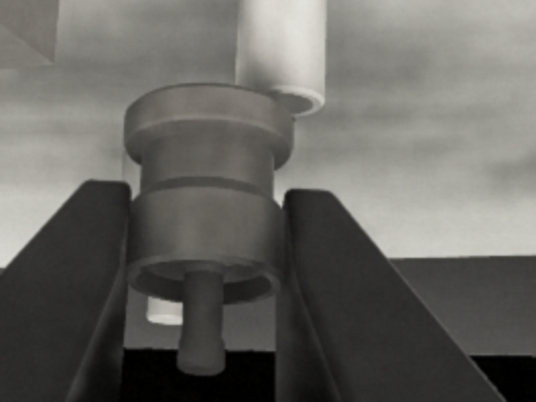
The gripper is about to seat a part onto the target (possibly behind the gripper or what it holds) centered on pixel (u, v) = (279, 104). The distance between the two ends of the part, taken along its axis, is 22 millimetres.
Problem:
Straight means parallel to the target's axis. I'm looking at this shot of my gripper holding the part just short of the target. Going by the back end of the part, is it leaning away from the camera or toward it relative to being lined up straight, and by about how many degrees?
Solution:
Toward the camera, 6°

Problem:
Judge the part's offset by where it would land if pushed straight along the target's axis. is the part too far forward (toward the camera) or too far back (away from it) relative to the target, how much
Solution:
too far forward, 7 mm

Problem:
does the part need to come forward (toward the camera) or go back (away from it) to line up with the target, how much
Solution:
back, 7 mm

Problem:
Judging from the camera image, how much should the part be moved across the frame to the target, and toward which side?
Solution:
6 mm toward the right

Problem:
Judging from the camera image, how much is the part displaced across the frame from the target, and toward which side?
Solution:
6 mm toward the left

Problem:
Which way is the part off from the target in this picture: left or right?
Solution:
left
